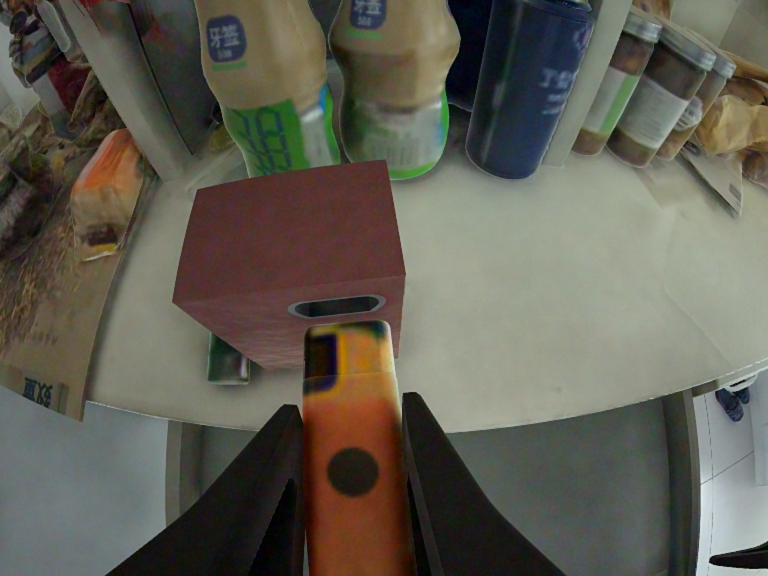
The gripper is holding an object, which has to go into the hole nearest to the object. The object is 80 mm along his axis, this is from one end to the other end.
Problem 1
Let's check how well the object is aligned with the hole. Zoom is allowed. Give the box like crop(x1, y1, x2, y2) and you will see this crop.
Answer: crop(130, 136, 570, 576)
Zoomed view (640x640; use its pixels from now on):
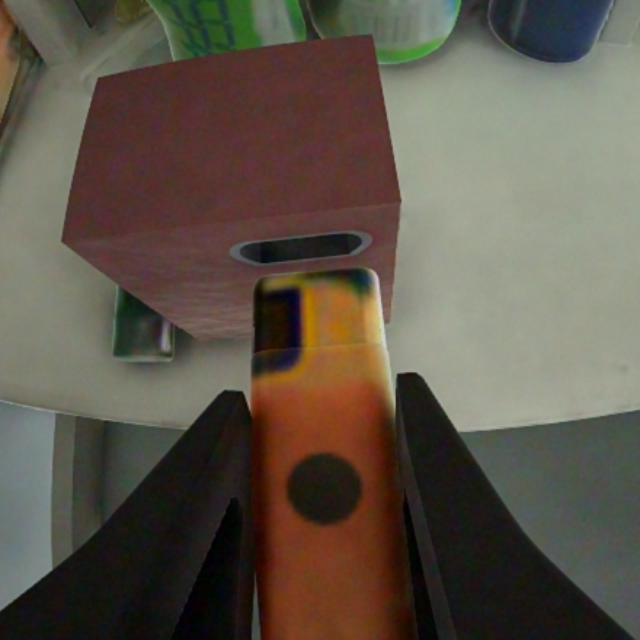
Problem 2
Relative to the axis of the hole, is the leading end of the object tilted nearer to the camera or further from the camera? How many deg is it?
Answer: 9 degrees further
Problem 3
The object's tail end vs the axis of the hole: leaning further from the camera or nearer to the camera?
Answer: Nearer
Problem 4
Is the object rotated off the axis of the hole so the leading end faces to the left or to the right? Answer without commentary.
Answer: Right
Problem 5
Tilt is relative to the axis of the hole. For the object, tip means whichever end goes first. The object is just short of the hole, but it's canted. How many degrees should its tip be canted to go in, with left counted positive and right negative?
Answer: +2°
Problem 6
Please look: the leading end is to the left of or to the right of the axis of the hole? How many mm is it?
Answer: 2.3 mm right
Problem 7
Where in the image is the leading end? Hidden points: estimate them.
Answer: (315, 281)
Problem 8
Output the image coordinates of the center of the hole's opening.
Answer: (300, 249)
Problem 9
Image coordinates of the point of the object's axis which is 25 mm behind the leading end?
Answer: (322, 419)
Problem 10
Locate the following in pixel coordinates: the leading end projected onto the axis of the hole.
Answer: (303, 286)
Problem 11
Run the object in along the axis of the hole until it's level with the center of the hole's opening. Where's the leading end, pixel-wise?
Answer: (312, 243)
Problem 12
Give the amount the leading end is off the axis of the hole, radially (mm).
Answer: 3.3
